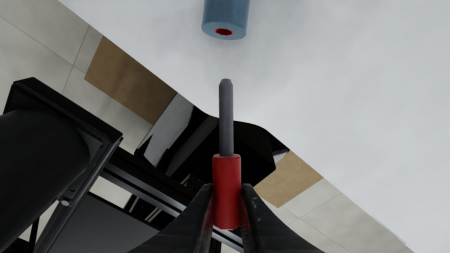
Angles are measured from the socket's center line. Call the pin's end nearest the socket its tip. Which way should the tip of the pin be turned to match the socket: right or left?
Right

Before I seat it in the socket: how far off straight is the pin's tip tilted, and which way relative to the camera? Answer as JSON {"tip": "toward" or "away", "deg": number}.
{"tip": "away", "deg": 5}

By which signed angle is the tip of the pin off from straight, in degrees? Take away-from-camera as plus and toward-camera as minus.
+5°

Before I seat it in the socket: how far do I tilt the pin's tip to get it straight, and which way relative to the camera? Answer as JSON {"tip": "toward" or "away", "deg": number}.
{"tip": "toward", "deg": 5}

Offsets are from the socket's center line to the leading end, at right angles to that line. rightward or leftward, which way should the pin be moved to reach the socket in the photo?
leftward

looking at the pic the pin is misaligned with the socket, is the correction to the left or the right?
to the left
